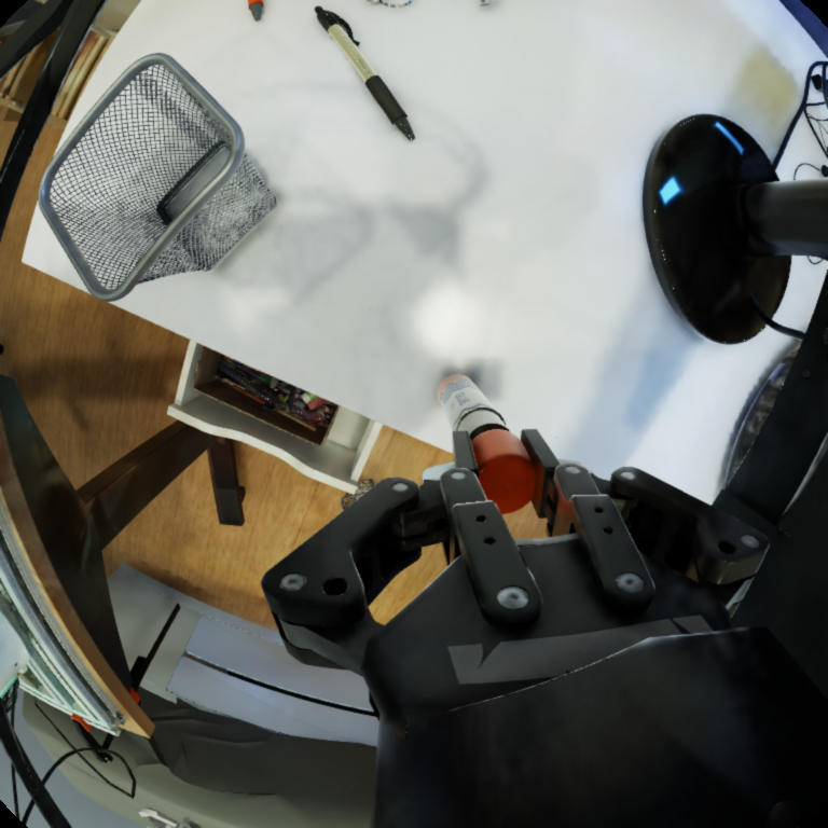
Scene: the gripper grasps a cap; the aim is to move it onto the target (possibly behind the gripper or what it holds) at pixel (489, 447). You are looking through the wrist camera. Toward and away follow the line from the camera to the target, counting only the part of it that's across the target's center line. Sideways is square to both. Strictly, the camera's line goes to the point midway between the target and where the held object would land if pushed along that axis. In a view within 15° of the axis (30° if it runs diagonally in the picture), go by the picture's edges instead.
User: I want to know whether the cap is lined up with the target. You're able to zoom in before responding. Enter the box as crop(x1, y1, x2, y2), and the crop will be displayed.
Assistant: crop(430, 390, 540, 500)
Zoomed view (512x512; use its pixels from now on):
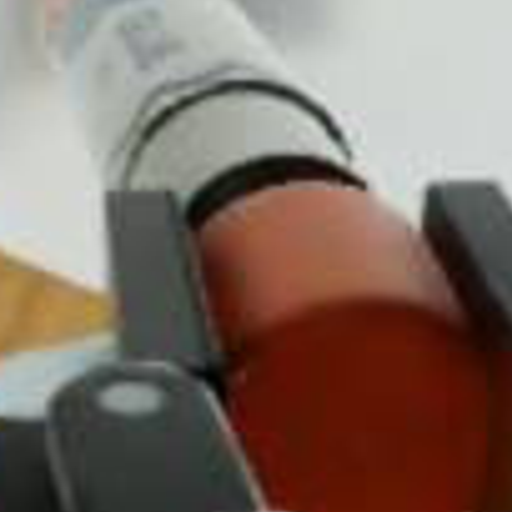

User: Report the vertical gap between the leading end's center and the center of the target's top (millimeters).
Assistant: 8

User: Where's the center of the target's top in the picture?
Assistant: (278, 267)

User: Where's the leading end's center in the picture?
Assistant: (301, 315)

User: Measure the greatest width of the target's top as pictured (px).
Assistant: 241

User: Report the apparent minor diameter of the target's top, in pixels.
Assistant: 213

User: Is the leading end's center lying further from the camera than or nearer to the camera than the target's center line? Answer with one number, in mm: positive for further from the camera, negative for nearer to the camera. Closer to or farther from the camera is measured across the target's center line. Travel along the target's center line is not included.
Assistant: 1

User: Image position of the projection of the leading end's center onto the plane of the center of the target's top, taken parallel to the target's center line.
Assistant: (281, 281)

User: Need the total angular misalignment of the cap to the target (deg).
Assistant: 5
